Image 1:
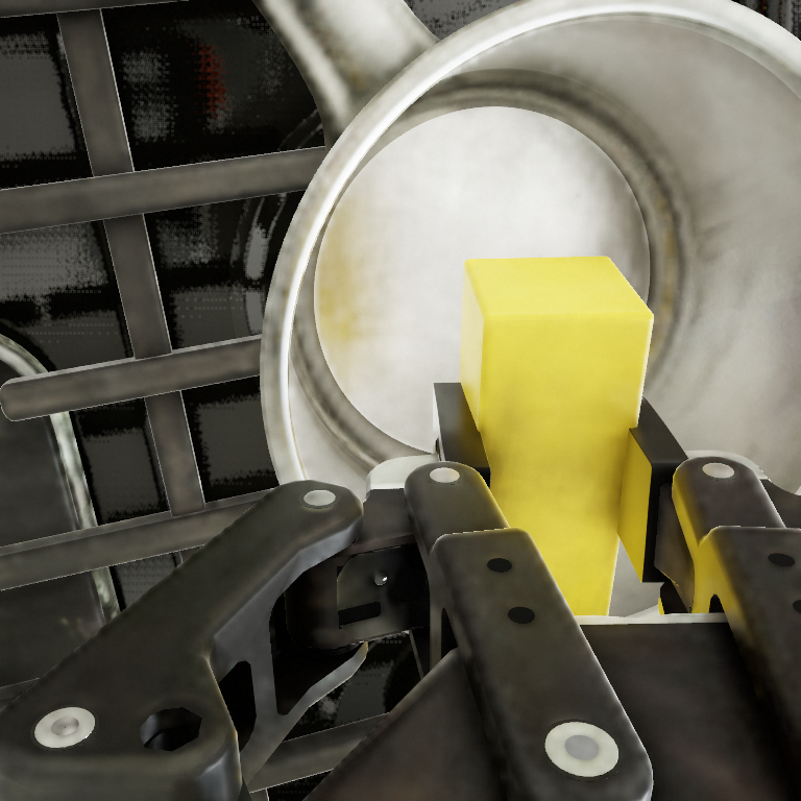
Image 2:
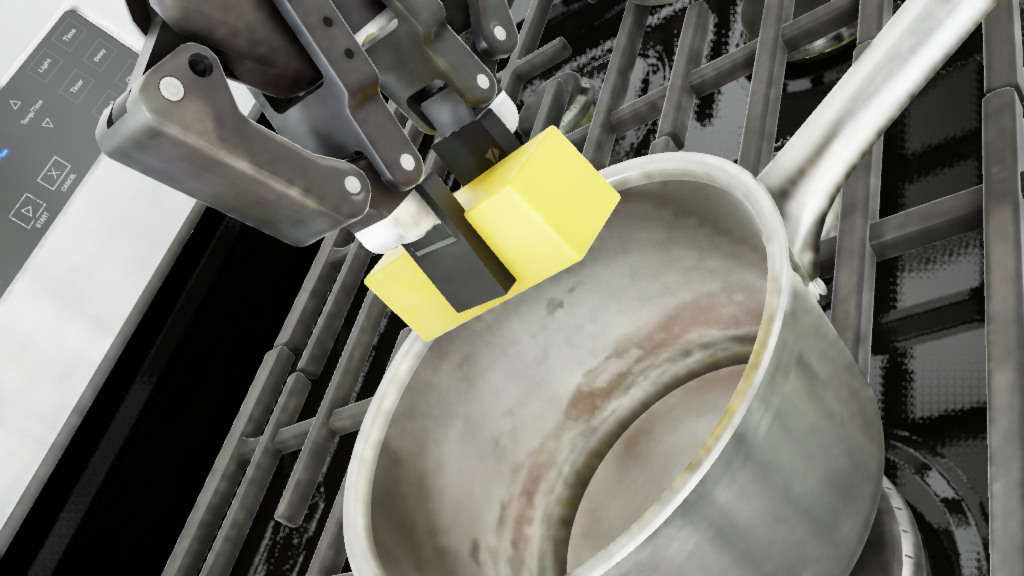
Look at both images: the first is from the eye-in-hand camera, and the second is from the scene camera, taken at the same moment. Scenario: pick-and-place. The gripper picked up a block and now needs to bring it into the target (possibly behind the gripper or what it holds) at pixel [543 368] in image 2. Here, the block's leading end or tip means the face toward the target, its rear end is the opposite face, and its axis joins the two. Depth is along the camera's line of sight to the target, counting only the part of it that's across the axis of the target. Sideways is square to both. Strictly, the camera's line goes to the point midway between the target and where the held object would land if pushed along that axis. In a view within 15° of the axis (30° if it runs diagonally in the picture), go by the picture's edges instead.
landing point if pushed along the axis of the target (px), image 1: [499, 412]
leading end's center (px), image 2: [518, 275]
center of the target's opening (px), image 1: [609, 361]
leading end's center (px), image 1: [522, 434]
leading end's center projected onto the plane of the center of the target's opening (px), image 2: [548, 301]
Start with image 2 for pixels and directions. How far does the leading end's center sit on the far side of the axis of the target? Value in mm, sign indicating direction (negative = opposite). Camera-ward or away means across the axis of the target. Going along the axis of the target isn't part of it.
+22.6
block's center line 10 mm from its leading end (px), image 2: [494, 251]
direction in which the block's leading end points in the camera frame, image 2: [0.69, 0.69, 0.24]
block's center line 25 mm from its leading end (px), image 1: [547, 506]
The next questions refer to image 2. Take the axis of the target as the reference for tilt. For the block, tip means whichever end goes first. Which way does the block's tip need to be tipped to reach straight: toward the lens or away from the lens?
Away from the lens, by 14°.
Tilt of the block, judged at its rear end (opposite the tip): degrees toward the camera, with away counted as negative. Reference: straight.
-14°
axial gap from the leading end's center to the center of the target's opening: 13.1 mm
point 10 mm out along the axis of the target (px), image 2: [519, 348]
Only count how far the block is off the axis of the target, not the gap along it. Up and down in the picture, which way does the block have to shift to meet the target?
Down
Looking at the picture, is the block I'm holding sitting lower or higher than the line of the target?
higher
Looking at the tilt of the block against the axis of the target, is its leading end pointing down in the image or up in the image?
down
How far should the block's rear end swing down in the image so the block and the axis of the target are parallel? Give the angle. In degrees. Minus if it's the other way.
+4
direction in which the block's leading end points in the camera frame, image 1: [-0.06, -0.48, 0.87]
